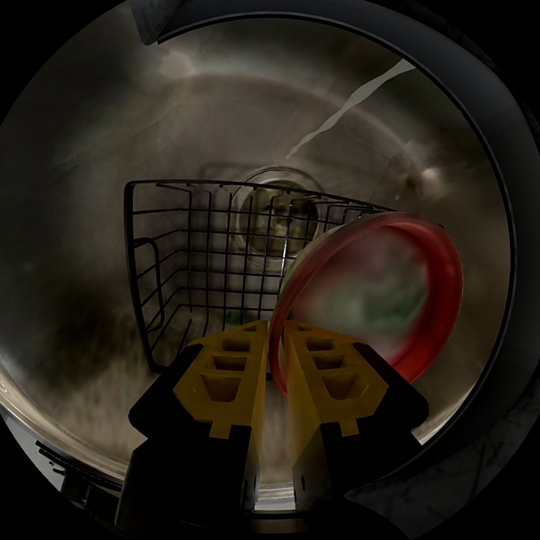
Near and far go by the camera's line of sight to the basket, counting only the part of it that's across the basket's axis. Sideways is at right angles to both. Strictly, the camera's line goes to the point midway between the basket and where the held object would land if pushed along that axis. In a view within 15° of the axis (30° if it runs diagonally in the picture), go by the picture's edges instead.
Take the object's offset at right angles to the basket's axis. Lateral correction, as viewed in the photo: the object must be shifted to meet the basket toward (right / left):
Left
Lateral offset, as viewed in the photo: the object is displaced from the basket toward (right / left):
Right
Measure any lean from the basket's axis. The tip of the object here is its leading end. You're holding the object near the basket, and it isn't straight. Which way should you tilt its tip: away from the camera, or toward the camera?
toward
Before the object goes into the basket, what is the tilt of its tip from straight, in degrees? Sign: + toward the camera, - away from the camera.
-4°
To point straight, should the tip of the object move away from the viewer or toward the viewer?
toward
